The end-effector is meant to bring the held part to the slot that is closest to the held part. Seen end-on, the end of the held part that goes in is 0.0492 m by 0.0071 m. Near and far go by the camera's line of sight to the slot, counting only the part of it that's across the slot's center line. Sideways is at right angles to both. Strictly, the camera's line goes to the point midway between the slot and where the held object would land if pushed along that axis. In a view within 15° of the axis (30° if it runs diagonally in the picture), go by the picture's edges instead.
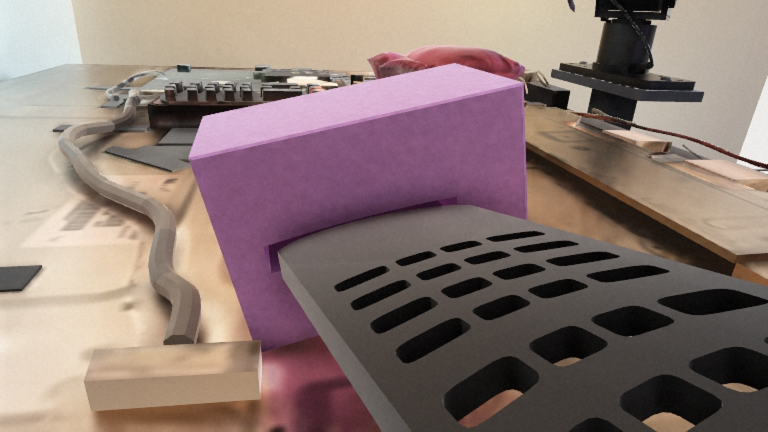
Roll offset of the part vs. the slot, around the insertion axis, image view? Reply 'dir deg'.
cw 5
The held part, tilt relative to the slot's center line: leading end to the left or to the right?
left
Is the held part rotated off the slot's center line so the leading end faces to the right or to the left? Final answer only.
left
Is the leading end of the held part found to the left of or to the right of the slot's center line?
right
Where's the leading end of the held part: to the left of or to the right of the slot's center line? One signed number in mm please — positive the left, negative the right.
-1
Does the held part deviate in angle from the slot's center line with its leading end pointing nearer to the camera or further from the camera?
further
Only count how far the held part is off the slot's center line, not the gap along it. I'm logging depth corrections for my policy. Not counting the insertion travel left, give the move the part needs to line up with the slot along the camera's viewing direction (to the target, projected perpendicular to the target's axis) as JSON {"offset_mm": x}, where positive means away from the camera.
{"offset_mm": 1}
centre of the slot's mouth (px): [365, 232]
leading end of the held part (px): [370, 231]
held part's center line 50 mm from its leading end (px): [484, 294]
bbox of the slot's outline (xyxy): [263, 197, 459, 271]
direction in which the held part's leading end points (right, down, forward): [-0.38, -0.17, 0.91]
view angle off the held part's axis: 24°
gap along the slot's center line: 2 mm
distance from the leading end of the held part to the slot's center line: 2 mm
